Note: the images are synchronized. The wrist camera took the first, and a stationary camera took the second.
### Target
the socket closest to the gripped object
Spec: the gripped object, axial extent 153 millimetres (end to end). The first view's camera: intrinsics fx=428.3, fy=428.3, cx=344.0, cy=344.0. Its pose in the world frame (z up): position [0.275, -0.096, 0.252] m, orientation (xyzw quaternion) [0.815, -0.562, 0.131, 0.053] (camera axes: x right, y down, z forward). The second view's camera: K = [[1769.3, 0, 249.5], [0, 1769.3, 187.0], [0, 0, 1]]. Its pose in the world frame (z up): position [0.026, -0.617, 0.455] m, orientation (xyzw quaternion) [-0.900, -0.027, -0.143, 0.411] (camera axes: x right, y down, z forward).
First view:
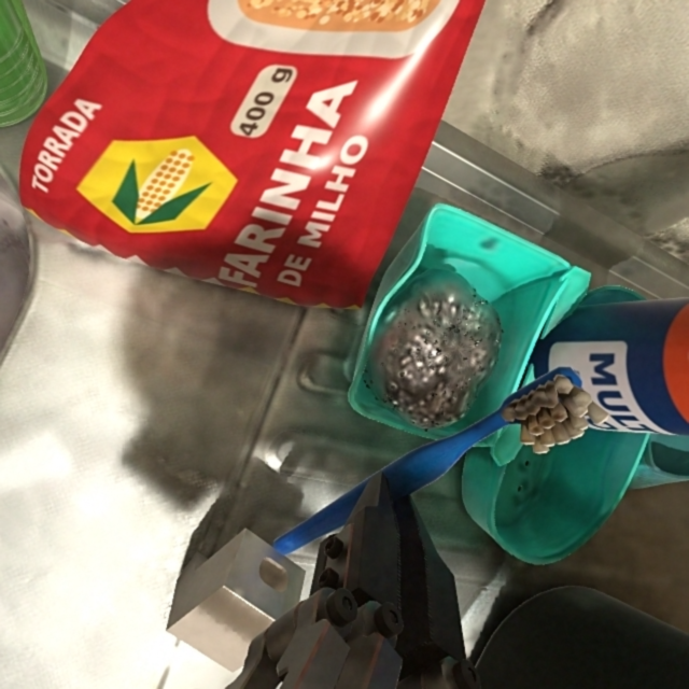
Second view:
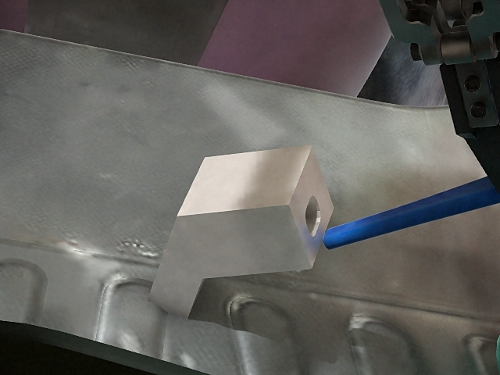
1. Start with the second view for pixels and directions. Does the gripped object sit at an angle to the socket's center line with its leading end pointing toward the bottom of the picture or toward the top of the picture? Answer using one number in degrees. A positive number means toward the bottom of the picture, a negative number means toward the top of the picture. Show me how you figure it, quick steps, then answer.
Leading end at (325, 240)
50 mm back along its center line: (447, 202)
If it were straight, that would be at (457, 228)
The difference has a component of 26.4 px toward the top of the picture
At about 2.84 px/mm, that's 26.4 / 2.84 = 9.3 mm
Its back end leans asin(9.3 / 50) = 11° that way, so its leading end points toward the bottom of the picture
So: +11
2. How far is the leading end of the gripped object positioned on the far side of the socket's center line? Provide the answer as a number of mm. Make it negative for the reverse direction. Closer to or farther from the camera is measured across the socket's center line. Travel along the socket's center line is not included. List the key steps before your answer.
The second view: leading end at (325, 240), socket at (313, 215)
The first view: leading end at (279, 548), socket at (274, 574)
Let g be the gap along the axis, d the offset away from the second view's camera, and s the offset downward in the second view
s ≈ 9.4 mm
In the second view it looks 3.6 mm out along the axis: 0.94 g + 0.35 d = 3.6
In the first view it looks -7.9 mm across the axis (down is positive): -1.0 d + 0.06 s = -7.9
Solving: g = 0.7 mm, d = 8.5 mm
So: +8.5
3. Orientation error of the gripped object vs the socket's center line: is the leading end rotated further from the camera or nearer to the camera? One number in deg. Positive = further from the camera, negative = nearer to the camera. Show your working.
If it were straight, the gripped object would be seen about 70° from end-on
It's seen about 64° from end-on
Its back end leans 70 - 64 = 6° nearer to the camera, so its leading end points further from the camera
So: +6
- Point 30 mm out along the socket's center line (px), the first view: (318, 541)
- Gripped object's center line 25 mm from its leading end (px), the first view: (310, 530)
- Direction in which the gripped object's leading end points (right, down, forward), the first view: [-0.61, 0.57, 0.55]
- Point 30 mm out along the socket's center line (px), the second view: (391, 207)
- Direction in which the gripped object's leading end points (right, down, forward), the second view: [-0.84, 0.28, 0.47]
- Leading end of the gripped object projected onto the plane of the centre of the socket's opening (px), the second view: (323, 240)
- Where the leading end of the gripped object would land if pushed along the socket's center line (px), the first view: (278, 548)
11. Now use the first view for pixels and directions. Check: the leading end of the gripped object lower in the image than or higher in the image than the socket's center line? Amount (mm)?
7.6 mm higher
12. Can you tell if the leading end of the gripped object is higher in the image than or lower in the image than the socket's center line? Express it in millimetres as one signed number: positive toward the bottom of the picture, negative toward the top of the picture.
-7.6
